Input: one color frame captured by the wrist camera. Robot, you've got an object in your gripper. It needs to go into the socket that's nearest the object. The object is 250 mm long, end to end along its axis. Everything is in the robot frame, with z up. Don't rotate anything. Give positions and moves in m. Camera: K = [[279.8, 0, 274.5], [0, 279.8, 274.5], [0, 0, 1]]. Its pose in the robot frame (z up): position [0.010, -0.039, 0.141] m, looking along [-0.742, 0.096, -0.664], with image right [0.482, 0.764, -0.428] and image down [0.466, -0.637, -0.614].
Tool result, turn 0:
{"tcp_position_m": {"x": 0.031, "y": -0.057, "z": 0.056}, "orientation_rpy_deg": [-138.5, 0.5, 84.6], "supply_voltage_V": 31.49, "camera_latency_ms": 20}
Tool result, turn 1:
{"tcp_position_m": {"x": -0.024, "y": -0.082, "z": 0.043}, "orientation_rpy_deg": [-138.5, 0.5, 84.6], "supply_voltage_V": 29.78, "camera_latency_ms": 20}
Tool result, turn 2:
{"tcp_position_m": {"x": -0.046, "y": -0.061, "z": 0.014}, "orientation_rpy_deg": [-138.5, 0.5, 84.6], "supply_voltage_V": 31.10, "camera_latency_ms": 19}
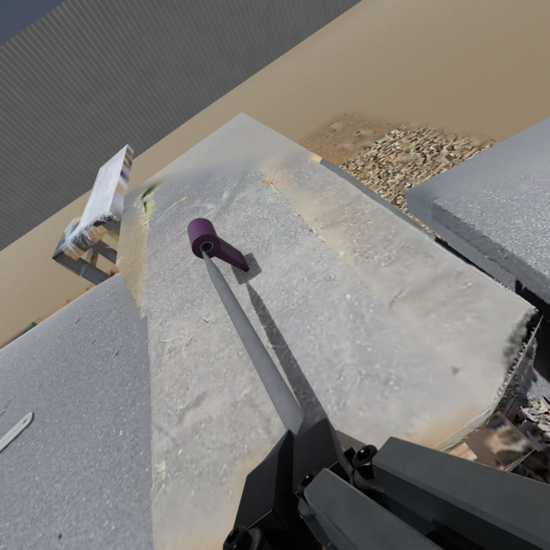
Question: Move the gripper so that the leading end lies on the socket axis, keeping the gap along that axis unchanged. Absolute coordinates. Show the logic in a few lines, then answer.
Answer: Now at {"x": -0.046, "y": -0.061, "z": 0.014}
Move by {"x": 0.001, "y": 0.004, "z": 0.001}
x: -0.046 + 0.001 = -0.045
y: -0.061 + 0.004 = -0.057
z: 0.014 + 0.001 = 0.015
Final answer: {"x": -0.045, "y": -0.057, "z": 0.015}

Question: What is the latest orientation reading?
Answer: [-138.5, 0.5, 84.6]

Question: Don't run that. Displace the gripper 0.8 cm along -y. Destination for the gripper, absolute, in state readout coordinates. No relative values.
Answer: {"x": -0.046, "y": -0.069, "z": 0.014}

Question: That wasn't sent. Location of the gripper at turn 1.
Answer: {"x": -0.024, "y": -0.082, "z": 0.043}
